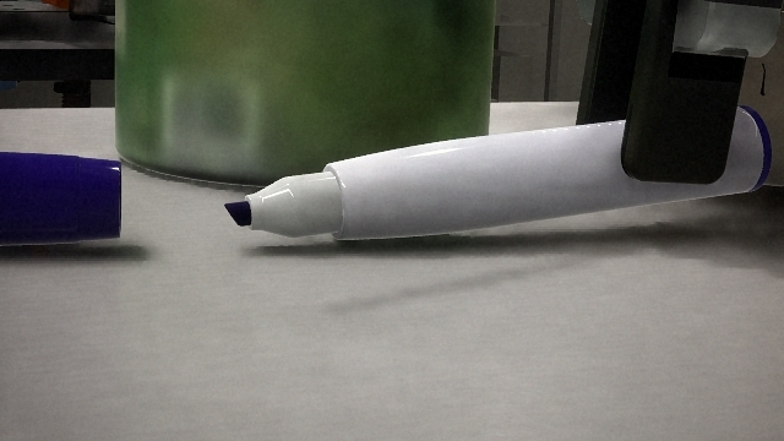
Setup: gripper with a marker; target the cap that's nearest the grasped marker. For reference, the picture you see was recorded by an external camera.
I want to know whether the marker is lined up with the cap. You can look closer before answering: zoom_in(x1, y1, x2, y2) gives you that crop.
zoom_in(80, 30, 400, 350)
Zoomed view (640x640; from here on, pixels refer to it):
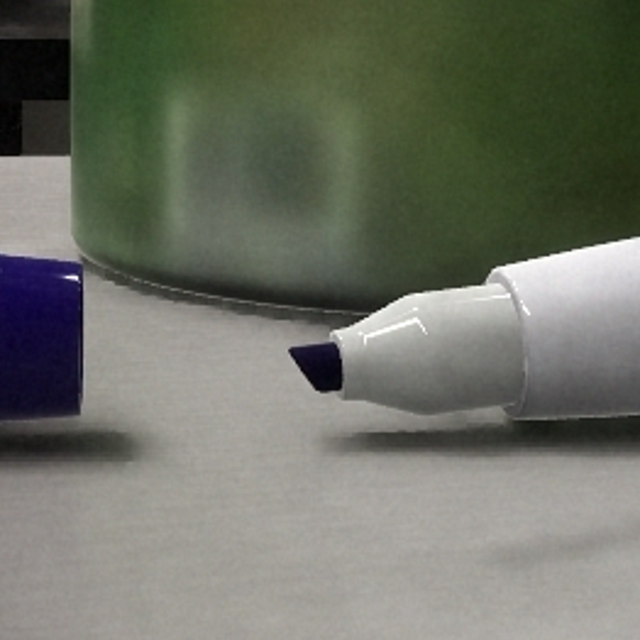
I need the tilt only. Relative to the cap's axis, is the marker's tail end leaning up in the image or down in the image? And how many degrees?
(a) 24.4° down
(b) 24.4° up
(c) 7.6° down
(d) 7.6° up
d
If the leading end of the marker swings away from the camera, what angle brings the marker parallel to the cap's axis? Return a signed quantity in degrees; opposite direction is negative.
10.3
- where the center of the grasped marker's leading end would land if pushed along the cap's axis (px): (81, 361)
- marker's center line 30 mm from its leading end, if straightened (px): (599, 365)
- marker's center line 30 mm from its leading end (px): (584, 325)
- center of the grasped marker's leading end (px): (289, 363)
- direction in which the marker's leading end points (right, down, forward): [-0.93, 0.13, -0.33]
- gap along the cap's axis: 19.5 mm
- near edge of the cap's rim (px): (79, 339)
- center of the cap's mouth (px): (81, 339)
